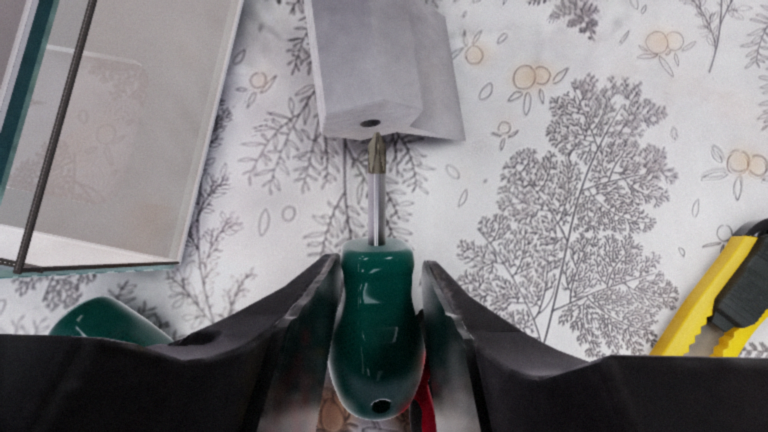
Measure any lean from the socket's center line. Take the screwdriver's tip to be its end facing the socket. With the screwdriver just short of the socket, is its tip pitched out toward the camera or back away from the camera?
Out toward the camera
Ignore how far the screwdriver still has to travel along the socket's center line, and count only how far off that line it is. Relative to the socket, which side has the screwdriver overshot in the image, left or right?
Right
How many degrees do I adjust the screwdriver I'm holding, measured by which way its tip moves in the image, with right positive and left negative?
-8°
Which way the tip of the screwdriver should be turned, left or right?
It should be turned to the left.
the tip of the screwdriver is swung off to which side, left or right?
right
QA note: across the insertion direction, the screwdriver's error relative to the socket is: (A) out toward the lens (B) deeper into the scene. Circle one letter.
A
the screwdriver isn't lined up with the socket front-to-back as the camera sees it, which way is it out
forward, toward the camera
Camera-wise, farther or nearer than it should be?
Nearer
